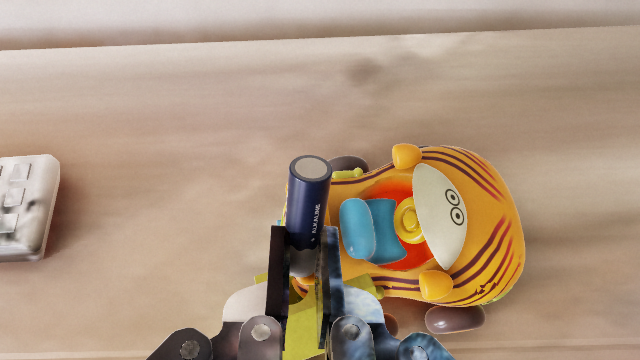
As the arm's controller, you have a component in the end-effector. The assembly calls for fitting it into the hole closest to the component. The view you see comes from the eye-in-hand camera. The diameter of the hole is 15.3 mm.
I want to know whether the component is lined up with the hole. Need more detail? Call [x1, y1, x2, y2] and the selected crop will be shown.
[170, 120, 410, 360]
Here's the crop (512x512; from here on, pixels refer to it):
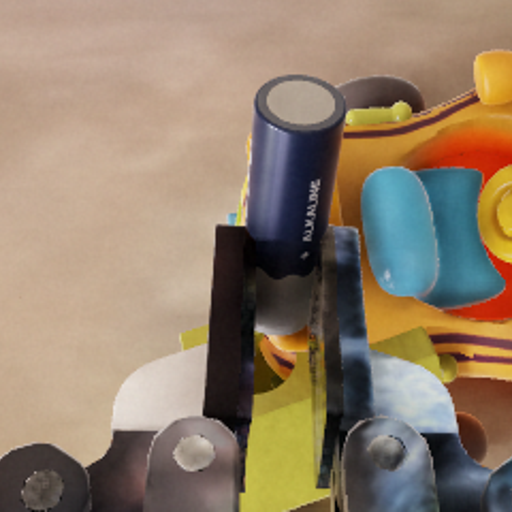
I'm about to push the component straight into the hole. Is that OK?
Not yet. Swing the component's rear end 15.9° left and 7.8° farther from the camera, pivoting on its leading end. Shift the component 6.5 mm left and 9.1 mm farther from the camera. Then push it straight in.
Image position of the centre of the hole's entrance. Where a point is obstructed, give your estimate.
[260, 362]
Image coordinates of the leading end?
[275, 309]
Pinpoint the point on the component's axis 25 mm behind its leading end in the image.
[287, 217]
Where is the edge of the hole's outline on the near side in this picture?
[270, 391]
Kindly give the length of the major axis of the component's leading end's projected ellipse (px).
75
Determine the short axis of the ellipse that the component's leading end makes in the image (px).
60
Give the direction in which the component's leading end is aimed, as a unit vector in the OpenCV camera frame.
[-0.11, 0.75, 0.65]
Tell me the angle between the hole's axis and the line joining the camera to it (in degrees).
39.2
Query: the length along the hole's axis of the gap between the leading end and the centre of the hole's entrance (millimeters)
23.6
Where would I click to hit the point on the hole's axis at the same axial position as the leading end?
[230, 289]
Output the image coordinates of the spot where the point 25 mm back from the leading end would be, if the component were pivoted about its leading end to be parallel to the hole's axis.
[242, 215]
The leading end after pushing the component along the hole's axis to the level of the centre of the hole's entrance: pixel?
[302, 383]
